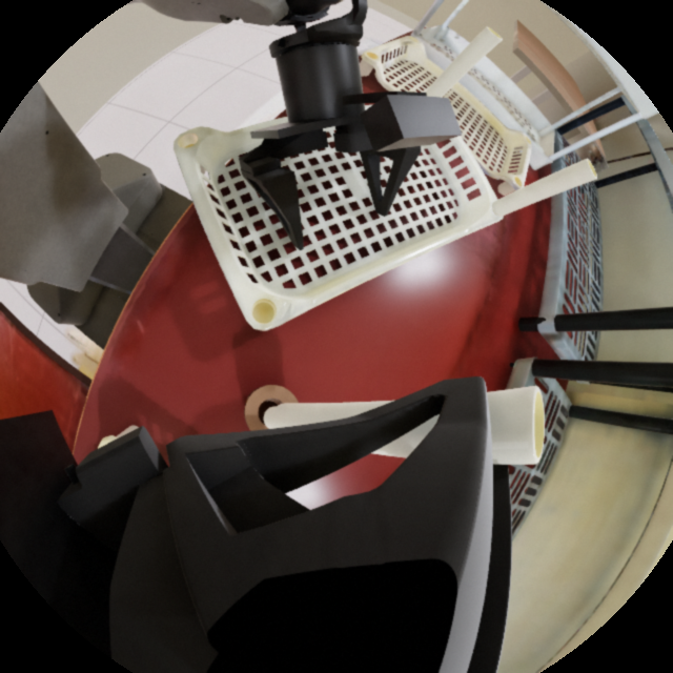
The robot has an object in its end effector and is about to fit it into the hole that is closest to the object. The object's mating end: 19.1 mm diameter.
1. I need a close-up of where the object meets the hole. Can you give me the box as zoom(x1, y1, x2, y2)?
zoom(230, 370, 340, 480)
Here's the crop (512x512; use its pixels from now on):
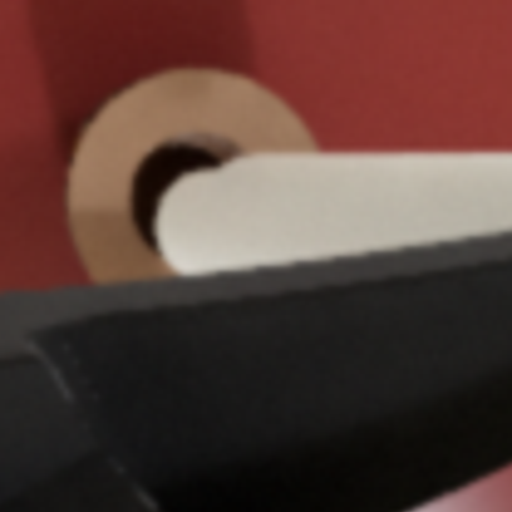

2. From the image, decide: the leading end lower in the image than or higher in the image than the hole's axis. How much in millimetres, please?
3.6 mm lower

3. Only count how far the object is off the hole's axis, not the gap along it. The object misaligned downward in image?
Yes

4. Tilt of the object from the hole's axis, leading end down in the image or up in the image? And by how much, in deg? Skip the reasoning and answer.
2 degrees up

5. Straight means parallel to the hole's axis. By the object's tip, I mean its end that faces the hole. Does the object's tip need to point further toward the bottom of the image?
Yes

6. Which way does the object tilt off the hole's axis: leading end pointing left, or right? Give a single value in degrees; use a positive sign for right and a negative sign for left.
-20

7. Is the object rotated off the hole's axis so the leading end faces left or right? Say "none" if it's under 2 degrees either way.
Left
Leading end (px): [206, 225]
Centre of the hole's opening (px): [199, 200]
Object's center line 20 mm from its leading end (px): [279, 234]
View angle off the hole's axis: 6 degrees

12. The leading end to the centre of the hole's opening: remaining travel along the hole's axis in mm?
Hard to tell when looking along the axis: about 7 to 27 mm. A look from the side would settle it.
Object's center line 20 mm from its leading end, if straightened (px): [223, 226]
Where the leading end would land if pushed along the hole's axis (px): [194, 224]
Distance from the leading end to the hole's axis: 3.7 mm
